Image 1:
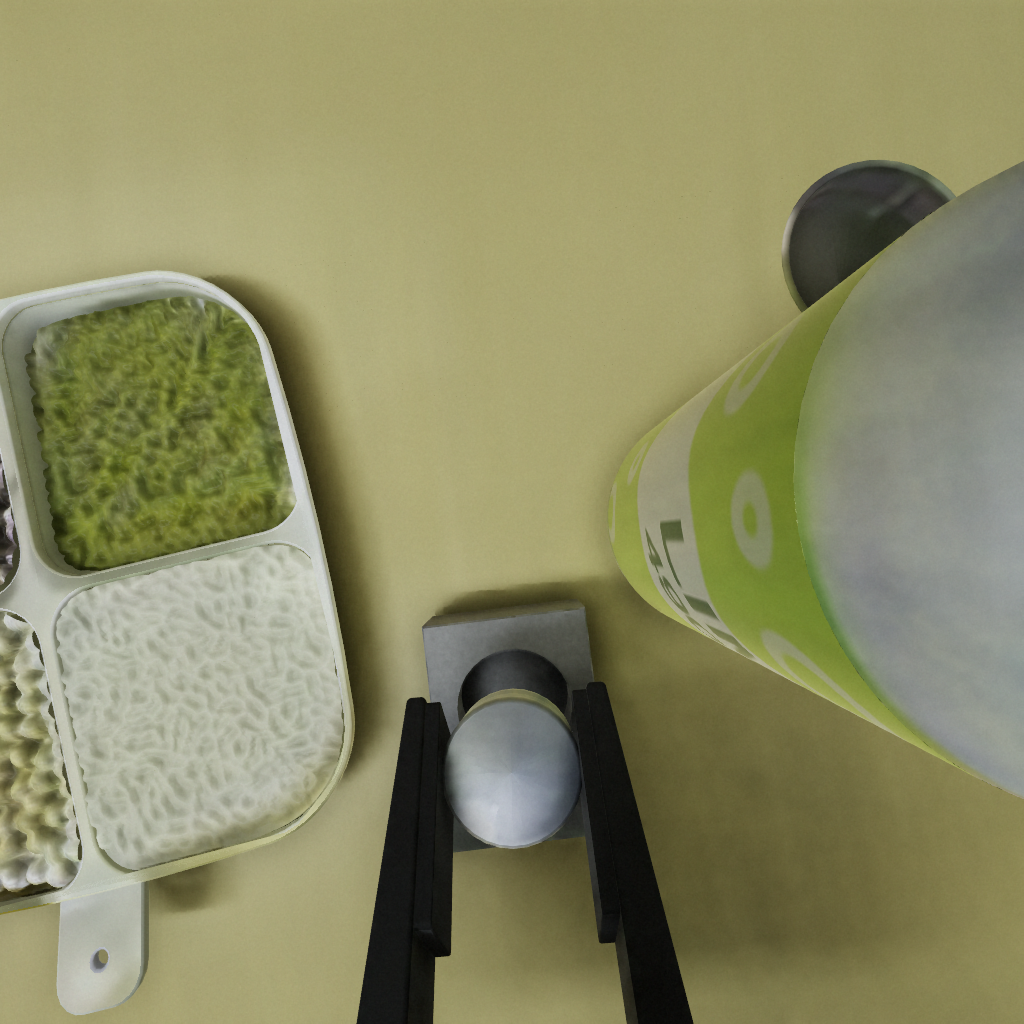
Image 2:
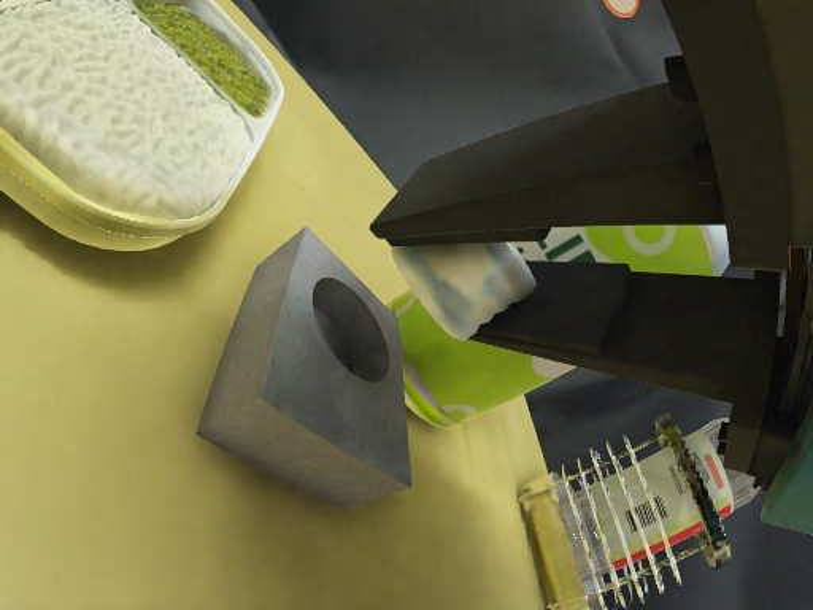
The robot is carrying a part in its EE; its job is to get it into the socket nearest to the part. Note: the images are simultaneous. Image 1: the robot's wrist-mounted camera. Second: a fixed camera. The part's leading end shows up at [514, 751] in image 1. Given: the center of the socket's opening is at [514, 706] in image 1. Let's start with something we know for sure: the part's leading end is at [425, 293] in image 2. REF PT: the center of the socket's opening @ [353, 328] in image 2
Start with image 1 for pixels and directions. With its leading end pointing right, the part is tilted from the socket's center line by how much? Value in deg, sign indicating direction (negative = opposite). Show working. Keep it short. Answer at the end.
Leading end at [514, 751]
20 mm back along its center line: [511, 770]
If it were straight, that would be at [514, 785]
The difference has a component of 2.6 px left
At about 4.88 px/mm, that's 2.6 / 4.88 = 0.5 mm
Its back end leans asin(0.5 / 20) = 1° that way, so its leading end points right
So: 1

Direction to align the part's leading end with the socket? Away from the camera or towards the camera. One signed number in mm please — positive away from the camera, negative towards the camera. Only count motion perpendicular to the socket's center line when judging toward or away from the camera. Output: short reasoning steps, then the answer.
Image 1: leading end at [514, 751], socket at [514, 706]
Image 2: leading end at [425, 293], socket at [353, 328]
Let g be the gap along the axis, d the offset away from image 1's camera, and s the offset to the right in image 1
s ≈ 0.0 mm
In image 1 it looks 10.1 mm out along the axis: 0.27 g + 0.96 d = 10.1
In image 2 it looks 18.8 mm out along the axis: 0.89 g - 0.41 d + 0.2 s = 18.8
Solving: g = 23.0 mm, d = 4.1 mm
So: -4.1

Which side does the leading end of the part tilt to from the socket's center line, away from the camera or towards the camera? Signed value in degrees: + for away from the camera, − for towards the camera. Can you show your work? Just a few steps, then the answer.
If it were straight, the part would be seen about 19° from end-on
It's seen about 11° from end-on
Its back end leans 19 - 11 = 8° towards the camera, so its leading end points away from the camera
So: 8
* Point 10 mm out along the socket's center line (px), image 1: [514, 717]
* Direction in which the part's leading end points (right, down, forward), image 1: [0.03, 0.19, 0.98]
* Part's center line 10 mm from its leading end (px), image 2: [459, 268]
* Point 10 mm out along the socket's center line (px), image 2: [383, 310]
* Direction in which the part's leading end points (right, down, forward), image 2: [-0.79, 0.58, 0.20]
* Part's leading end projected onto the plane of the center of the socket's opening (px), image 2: [351, 337]
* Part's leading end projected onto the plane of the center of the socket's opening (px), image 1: [514, 721]

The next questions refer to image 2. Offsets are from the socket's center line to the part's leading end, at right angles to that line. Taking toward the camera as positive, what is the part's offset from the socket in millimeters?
3.6 mm

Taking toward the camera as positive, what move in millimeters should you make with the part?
-3.6 mm
